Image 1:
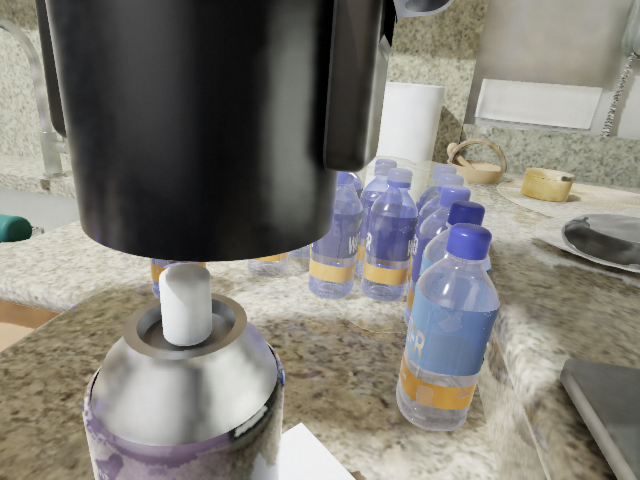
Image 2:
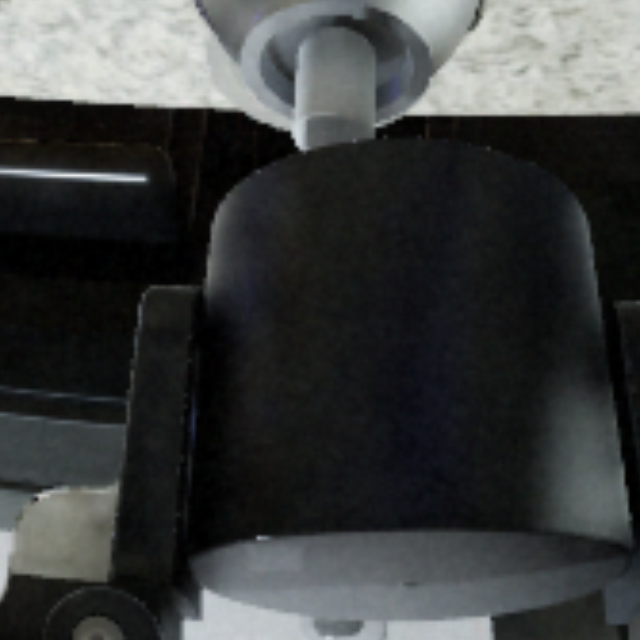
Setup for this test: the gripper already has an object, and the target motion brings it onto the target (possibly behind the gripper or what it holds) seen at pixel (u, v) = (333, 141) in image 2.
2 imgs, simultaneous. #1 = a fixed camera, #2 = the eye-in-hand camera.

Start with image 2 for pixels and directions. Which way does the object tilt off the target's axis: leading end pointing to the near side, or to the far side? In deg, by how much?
0 deg

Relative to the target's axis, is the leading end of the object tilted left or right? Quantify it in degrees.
0 deg

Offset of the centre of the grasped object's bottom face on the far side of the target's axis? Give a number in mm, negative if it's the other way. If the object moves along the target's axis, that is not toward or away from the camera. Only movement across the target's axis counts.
1.7
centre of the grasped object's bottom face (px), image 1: (217, 213)
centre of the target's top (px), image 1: (185, 272)
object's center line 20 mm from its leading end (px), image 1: (215, 118)
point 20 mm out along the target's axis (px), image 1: (180, 192)
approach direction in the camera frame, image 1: [-0.08, 0.93, 0.37]
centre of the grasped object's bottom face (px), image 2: (400, 248)
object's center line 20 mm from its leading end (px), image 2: (403, 381)
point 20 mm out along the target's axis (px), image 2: (330, 260)
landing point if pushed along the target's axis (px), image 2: (398, 149)
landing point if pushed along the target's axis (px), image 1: (218, 281)
